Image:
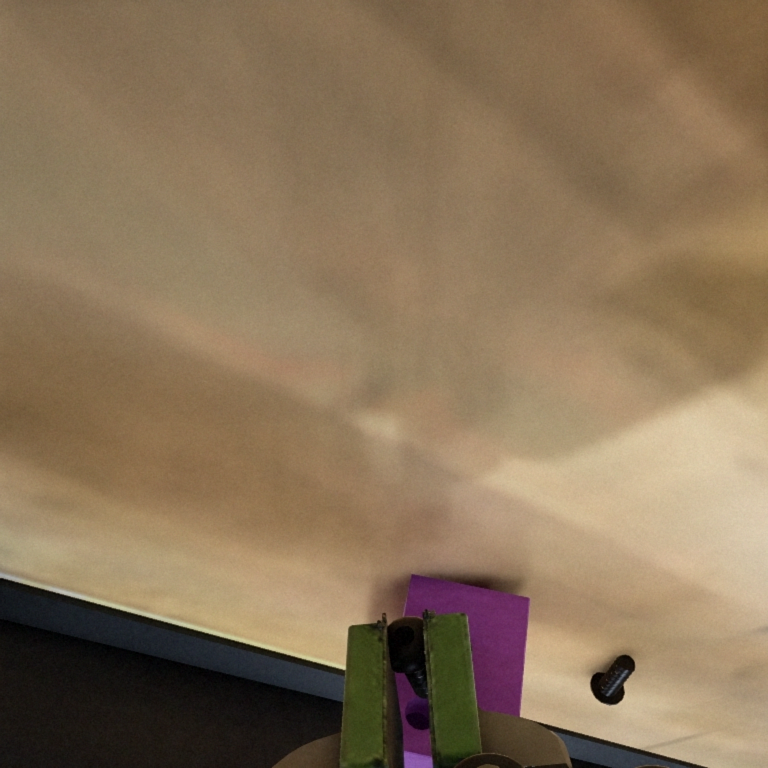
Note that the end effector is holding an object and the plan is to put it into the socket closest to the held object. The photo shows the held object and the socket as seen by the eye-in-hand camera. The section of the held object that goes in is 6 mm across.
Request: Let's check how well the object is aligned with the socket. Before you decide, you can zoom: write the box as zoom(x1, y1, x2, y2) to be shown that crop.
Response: zoom(340, 578, 530, 768)
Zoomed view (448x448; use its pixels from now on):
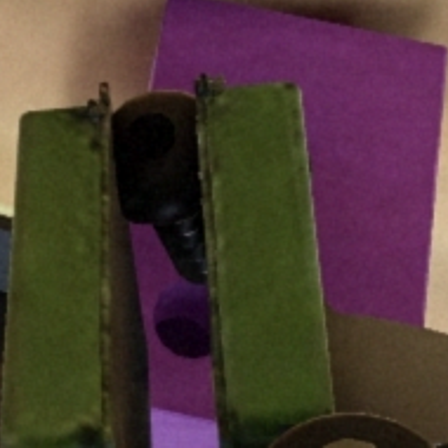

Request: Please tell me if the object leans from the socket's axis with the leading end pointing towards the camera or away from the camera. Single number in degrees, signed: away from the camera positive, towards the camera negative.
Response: -1

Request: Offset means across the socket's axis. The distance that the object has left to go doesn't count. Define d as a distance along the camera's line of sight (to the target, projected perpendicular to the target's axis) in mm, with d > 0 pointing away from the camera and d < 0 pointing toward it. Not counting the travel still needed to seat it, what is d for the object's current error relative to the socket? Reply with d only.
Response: -2.9

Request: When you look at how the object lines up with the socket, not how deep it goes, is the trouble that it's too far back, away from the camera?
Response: No

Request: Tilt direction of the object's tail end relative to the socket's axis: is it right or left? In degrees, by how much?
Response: 21° left
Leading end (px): x=209, y=255
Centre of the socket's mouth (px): x=191, y=318
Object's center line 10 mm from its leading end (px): x=180, y=196
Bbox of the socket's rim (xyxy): [152, 278, 229, 358]
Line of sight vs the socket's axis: 18°
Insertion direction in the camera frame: [-0.07, 0.61, 0.79]
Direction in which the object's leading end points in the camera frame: [0.26, 0.69, 0.67]
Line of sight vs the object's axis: 29°
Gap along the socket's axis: 25.5 mm
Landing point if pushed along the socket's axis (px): x=179, y=347
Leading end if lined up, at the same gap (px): x=222, y=223
